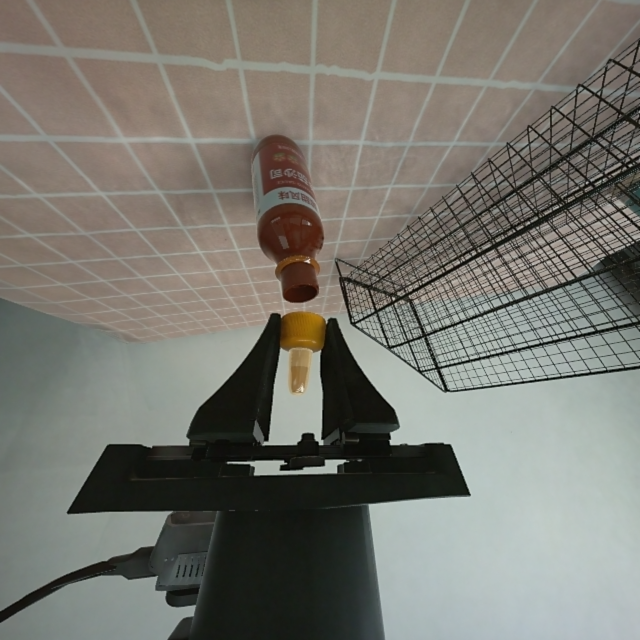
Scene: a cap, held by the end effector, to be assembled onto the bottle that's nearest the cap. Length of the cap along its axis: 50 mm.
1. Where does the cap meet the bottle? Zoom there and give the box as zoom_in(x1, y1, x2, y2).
zoom_in(230, 250, 400, 420)
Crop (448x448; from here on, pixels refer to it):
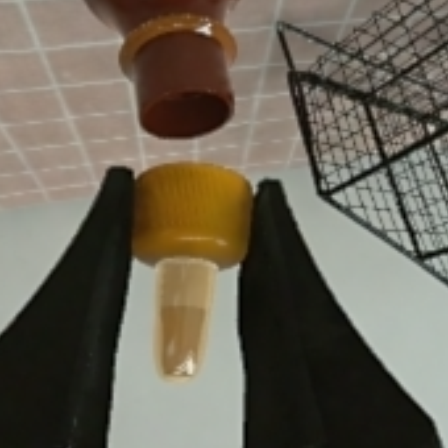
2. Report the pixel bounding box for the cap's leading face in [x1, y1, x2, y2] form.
[133, 160, 252, 209]
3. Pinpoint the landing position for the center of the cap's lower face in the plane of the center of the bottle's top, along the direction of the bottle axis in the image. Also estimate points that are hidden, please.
(187, 146)
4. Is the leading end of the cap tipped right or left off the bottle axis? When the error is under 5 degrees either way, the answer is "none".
right
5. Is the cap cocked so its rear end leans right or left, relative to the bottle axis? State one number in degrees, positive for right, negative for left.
-12
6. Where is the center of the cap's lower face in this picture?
(193, 187)
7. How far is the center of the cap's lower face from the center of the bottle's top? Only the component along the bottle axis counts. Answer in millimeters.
13 mm
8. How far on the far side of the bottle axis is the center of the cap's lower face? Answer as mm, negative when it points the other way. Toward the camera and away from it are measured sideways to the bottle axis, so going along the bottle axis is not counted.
+16
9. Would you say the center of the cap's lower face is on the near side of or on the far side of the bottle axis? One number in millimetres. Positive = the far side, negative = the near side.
+16
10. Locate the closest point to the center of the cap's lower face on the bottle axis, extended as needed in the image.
(195, 161)
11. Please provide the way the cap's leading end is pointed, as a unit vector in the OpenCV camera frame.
[0.02, -0.91, 0.41]
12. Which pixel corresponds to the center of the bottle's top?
(187, 116)
